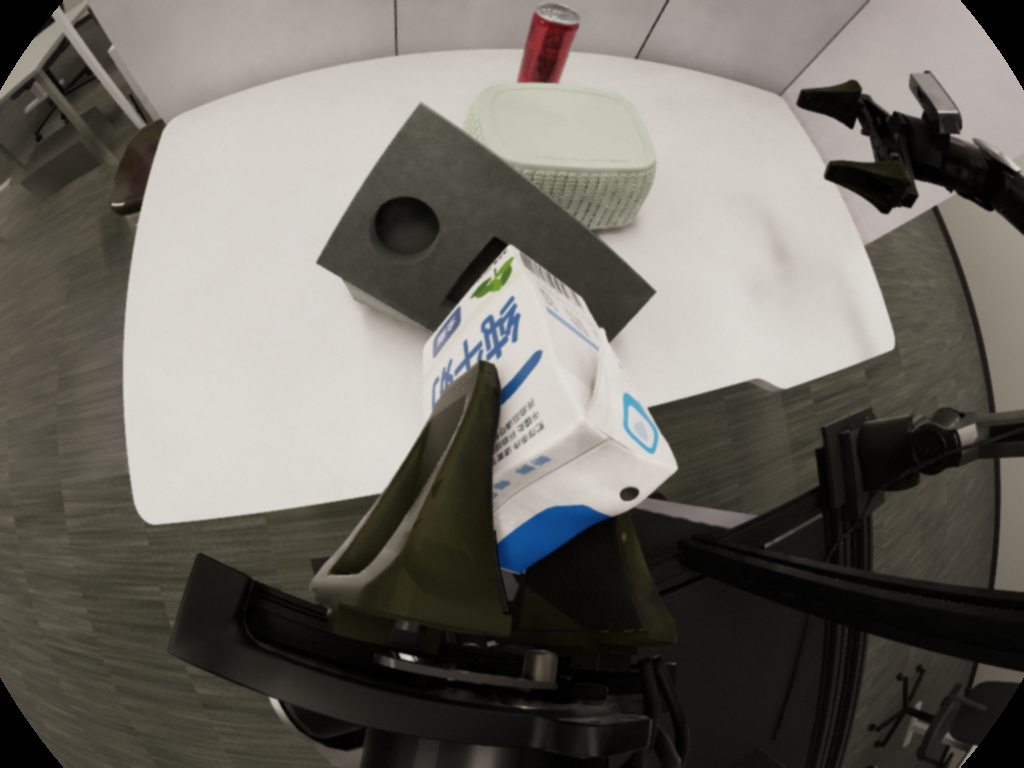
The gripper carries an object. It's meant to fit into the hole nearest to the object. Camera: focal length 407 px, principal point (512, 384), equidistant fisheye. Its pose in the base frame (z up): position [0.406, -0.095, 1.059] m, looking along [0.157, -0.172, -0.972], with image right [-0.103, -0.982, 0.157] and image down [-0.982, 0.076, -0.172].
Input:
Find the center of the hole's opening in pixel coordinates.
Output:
(491, 288)
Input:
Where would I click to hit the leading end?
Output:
(500, 318)
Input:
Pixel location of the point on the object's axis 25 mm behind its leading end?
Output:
(506, 347)
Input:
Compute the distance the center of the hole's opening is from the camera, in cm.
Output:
29.6 cm
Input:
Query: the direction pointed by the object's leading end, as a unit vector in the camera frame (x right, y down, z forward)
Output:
[-0.12, -0.61, 0.78]
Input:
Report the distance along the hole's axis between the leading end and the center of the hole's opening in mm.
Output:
104.4 mm
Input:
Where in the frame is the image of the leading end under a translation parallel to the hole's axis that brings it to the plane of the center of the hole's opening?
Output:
(481, 255)
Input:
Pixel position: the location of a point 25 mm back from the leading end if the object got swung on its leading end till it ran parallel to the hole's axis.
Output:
(508, 344)
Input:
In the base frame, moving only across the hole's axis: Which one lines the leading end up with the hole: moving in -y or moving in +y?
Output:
-y
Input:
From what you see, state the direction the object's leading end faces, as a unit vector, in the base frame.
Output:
[0.73, -0.07, -0.68]
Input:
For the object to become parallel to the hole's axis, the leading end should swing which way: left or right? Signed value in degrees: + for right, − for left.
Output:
-3
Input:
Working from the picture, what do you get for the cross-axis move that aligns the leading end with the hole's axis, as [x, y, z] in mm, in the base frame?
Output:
[-18.1, -7.2, -17.1]
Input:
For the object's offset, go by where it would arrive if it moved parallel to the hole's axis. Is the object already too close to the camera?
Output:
Yes
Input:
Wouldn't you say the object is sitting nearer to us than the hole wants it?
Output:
Yes
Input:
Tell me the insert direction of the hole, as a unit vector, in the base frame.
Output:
[0.69, -0.03, -0.72]
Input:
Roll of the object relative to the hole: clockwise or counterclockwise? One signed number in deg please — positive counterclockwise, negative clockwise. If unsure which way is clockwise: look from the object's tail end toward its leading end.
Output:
-1
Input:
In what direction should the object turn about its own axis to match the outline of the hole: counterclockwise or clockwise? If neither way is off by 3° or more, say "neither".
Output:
neither
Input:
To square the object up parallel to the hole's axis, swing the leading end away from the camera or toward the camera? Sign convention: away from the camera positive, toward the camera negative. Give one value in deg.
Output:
3
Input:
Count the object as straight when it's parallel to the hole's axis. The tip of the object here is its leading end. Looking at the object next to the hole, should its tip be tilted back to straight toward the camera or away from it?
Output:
Its tip should be tilted back away from the camera.
